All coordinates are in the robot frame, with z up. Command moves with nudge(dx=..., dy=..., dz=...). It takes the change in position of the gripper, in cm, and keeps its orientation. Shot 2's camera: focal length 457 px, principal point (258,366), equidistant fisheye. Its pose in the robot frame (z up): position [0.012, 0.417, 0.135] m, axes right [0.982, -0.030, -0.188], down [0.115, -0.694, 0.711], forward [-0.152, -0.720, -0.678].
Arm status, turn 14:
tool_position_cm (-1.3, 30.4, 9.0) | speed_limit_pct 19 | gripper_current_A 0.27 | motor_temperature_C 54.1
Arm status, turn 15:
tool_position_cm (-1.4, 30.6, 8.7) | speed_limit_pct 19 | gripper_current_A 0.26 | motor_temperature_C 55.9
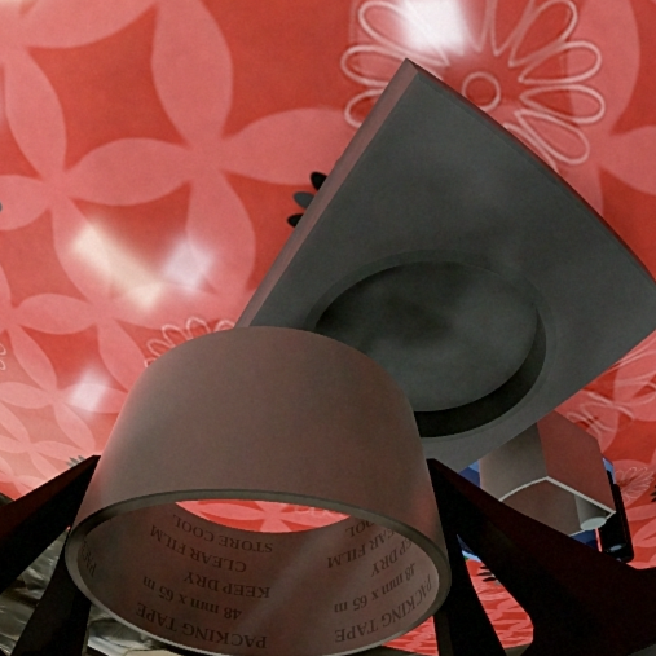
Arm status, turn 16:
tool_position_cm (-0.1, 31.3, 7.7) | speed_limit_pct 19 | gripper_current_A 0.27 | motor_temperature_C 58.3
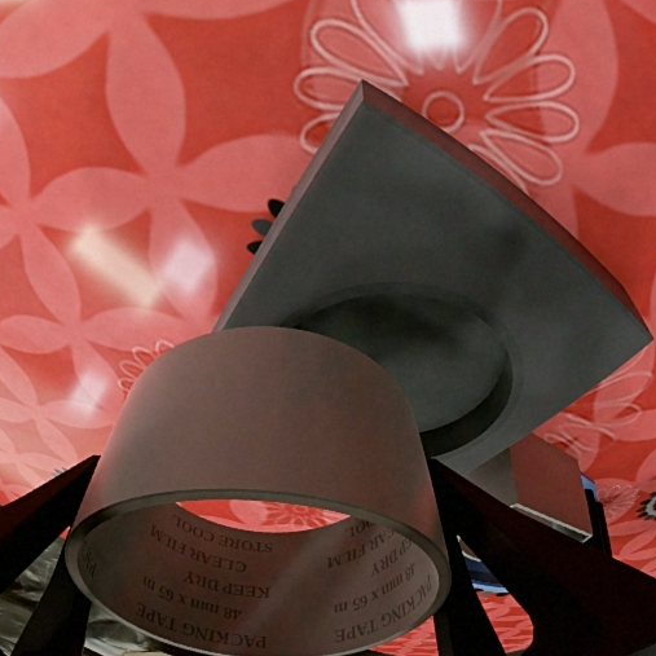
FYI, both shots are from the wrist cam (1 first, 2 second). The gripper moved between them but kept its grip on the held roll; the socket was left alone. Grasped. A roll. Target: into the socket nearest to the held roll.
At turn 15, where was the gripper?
(-1.4, 30.6, 8.7)

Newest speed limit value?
19%

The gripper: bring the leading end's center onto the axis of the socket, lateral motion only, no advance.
nudge(dx=3.6, dy=-1.2, dz=0.0)

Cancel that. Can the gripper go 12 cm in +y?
nudge(dx=0.0, dy=12.0, dz=0.0)
